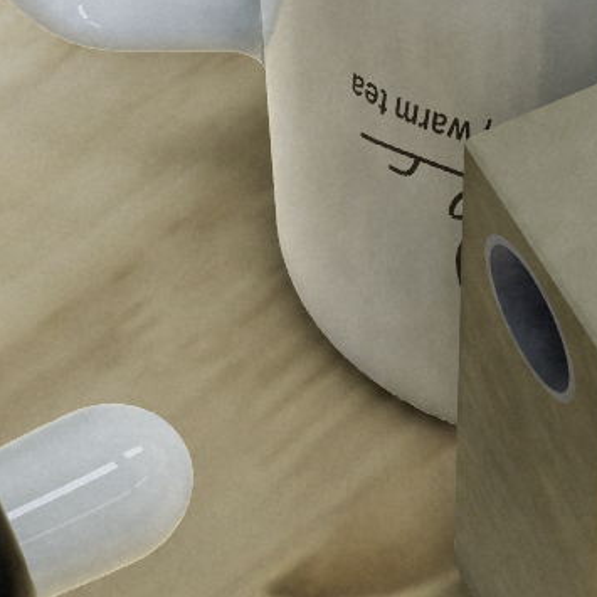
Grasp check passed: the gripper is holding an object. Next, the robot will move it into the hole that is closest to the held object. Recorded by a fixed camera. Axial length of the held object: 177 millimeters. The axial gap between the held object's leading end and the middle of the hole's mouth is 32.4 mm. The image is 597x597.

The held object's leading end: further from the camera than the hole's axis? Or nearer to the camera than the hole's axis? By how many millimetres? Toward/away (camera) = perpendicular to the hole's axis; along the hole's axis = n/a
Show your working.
Leading end at (185, 448), hole at (528, 318)
Gap along the axis ≈ 32.4 mm
Pushed straight in, it lands at (526, 299)
Its miss has a component of 5.8 px nearer to the camera
Scale that way ≈ 3.26 px/mm
Offset = 5.8 / 3.26 = 1.8 mm
Final answer: 1.8 mm nearer
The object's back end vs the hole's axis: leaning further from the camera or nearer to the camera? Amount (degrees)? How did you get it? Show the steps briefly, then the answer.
If it were straight, the object would be seen about 83° from end-on
It's seen about 78° from end-on
Its back end leans 83 - 78 = 5° nearer to the camera, so its leading end points further from the camera
Final answer: 5° nearer
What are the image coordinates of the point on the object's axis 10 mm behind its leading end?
(77, 497)
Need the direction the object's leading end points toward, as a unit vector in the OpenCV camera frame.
[0.89, -0.39, 0.26]
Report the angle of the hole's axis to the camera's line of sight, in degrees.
74
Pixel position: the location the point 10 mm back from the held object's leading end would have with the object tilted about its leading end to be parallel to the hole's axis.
(75, 495)
